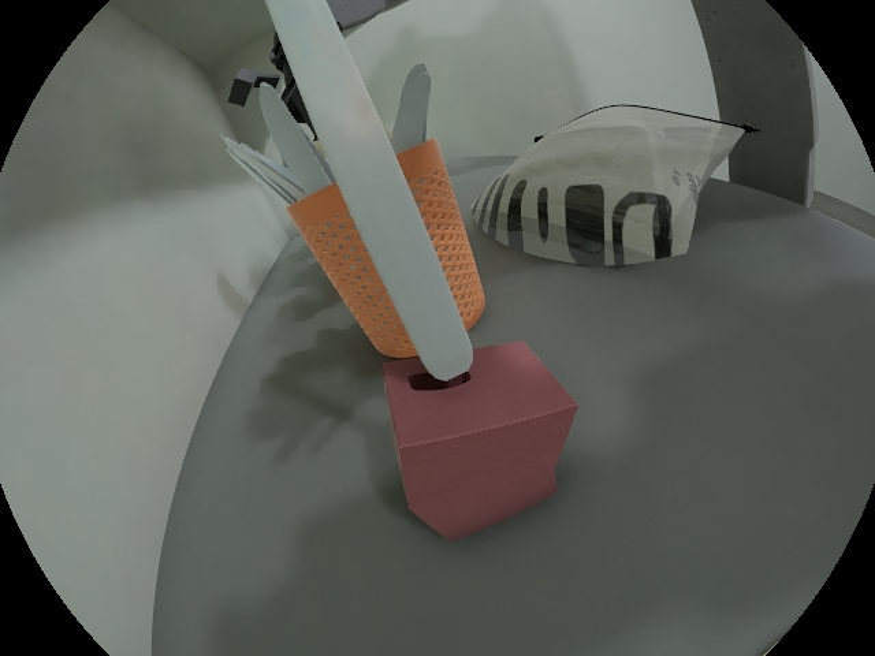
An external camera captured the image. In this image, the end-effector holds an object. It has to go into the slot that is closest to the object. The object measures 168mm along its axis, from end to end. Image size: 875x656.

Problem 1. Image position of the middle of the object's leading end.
(455, 372)
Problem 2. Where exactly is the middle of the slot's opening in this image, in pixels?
(440, 379)
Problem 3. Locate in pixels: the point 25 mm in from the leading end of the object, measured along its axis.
(416, 283)
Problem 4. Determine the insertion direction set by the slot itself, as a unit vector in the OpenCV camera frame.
[0.01, 0.87, 0.50]
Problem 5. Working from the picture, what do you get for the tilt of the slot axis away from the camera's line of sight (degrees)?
51.0 degrees
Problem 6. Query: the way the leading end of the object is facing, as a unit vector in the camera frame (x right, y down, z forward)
[0.33, 0.77, 0.55]
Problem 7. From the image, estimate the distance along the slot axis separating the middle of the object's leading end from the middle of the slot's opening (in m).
0.0062 m
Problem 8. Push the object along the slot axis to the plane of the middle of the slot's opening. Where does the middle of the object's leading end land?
(454, 392)
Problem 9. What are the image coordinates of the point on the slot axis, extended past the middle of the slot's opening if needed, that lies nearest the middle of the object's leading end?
(440, 360)
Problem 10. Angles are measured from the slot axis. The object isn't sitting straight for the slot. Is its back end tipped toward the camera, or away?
Toward
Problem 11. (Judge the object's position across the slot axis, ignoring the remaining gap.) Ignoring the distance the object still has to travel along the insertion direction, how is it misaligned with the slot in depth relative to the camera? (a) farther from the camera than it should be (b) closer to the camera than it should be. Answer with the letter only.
b
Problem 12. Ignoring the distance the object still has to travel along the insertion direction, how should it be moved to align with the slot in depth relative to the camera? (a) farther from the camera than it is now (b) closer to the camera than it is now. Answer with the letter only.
a
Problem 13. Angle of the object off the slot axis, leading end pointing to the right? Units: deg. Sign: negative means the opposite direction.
18.6
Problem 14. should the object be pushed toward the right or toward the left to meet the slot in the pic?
toward the left
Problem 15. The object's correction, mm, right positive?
-3.7 mm
